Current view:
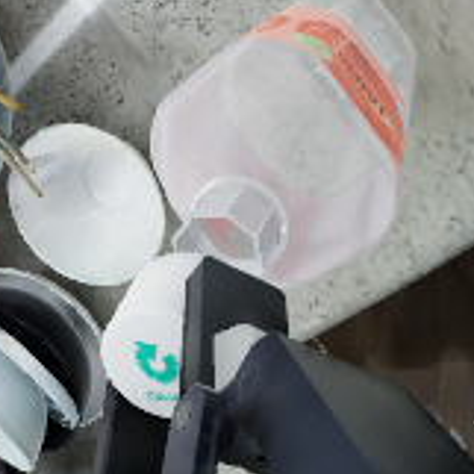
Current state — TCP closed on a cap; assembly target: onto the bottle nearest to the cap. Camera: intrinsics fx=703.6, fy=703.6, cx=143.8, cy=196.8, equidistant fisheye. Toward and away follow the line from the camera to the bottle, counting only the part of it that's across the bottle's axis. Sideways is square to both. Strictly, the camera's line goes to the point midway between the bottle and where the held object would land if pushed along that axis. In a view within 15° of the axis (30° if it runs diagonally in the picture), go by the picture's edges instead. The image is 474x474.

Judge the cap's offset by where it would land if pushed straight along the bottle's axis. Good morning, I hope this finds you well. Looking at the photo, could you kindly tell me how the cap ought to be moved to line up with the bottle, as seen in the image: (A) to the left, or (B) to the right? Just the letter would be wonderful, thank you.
A
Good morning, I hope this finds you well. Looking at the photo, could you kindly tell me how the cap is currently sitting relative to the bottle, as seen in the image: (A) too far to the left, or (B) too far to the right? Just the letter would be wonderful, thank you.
B
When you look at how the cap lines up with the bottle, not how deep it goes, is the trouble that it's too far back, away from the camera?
No
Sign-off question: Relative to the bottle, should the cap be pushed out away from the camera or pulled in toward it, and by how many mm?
Out away from the camera, 4 mm
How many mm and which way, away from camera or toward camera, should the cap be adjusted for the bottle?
4 mm away from the camera.
